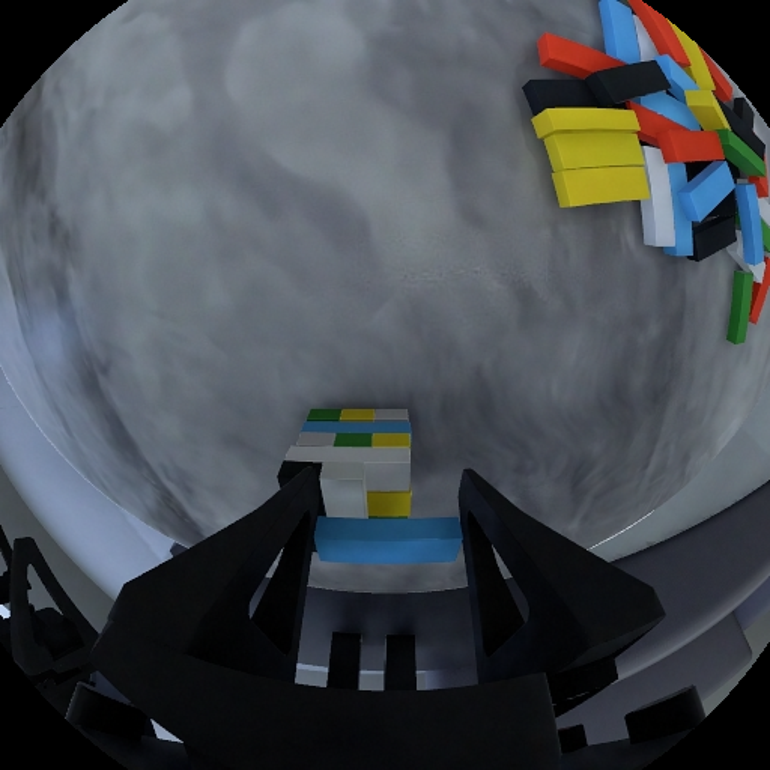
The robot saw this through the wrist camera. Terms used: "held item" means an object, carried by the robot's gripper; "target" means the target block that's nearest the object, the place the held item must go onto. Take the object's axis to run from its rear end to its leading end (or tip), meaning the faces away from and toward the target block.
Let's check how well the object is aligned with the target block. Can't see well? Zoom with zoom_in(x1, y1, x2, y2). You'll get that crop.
zoom_in(280, 400, 500, 620)
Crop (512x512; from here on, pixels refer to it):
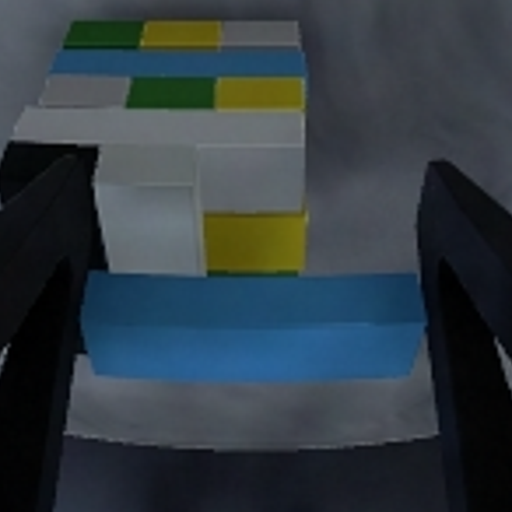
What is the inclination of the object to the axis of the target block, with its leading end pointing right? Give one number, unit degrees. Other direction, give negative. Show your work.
Leading end at (252, 305)
10 mm back along its center line: (253, 356)
If it were straight, that would be at (252, 356)
The difference has a component of 0.8 px right
At about 6.62 px/mm, that's 0.8 / 6.62 = 0.1 mm
Its rear end leans asin(0.1 / 10) = 1° that way, so its leading end points left
Answer: -1
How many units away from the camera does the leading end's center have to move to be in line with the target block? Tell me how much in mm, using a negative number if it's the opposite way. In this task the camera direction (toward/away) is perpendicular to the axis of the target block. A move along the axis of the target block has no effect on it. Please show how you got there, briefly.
Leading end at (252, 305), target block at (255, 245)
Gap along the axis ≈ 20.5 mm
Pushed straight on, it lands at (253, 216)
Its miss has a component of 29.4 px closer to the camera
Scale that way ≈ 3.61 px/mm
Offset = 29.4 / 3.61 = 8.1 mm
Answer: +8.1
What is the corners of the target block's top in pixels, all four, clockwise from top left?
(200, 215), (308, 214), (305, 272), (206, 273)
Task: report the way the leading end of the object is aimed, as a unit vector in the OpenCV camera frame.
[0.00, -0.45, 0.89]
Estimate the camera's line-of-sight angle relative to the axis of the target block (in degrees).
48 degrees
